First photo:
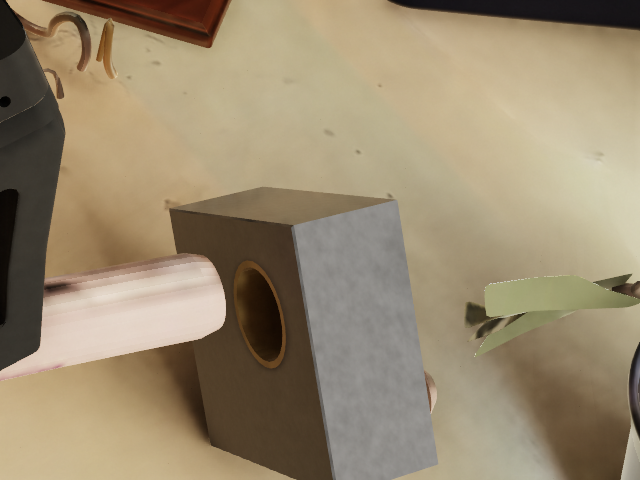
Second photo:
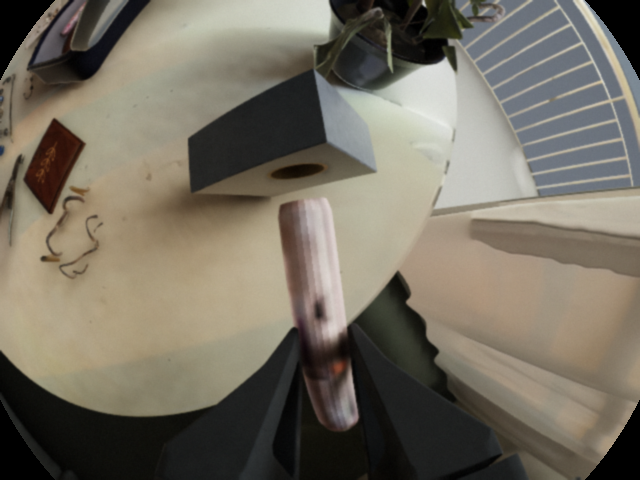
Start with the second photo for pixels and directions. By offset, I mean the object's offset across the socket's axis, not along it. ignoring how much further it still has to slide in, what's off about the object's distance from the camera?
it's too close
